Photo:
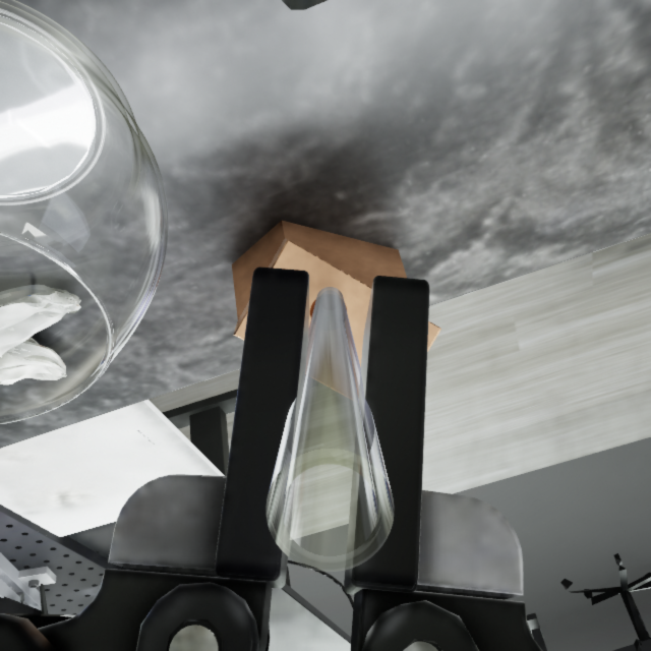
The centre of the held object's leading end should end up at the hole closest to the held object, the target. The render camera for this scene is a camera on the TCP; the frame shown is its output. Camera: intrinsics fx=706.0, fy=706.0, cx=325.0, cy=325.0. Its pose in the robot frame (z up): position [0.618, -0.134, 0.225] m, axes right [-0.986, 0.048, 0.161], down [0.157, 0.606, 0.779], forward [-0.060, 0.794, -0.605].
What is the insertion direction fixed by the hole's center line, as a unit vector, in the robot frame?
[0.00, 0.70, -0.72]

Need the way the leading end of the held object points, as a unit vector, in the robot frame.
[-0.08, 0.72, -0.69]

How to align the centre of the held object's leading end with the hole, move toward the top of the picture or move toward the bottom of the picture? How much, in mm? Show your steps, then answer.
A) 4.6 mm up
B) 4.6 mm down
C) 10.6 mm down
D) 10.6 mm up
Leading end at (329, 300), hole at (328, 312)
Gap along the axis ≈ 0.6 mm
Pushed straight in, it lands at (329, 300)
Its miss has a component of 12.3 px toward the top of the picture
Scale that way ≈ 2.65 px/mm
Offset = 12.3 / 2.65 = 4.6 mm
=> B

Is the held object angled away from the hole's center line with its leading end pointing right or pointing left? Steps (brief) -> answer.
Leading end at (329, 300)
50 mm back along its center line: (329, 313)
If it were straight, that would be at (344, 316)
The difference has a component of 14.5 px left
At about 3.28 px/mm, that's 14.5 / 3.28 = 4.4 mm
Its back end leans asin(4.4 / 50) = 5° that way, so its leading end points right
=> right

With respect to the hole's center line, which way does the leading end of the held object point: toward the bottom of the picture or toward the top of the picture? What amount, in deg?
1° down

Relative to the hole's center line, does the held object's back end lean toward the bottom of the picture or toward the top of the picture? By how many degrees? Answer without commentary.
1° up
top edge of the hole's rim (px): (328, 293)
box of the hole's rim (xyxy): [310, 293, 347, 330]
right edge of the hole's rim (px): (347, 312)
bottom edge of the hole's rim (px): (328, 330)
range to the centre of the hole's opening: 26.5 cm
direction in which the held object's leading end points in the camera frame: [0.01, -0.12, 0.99]
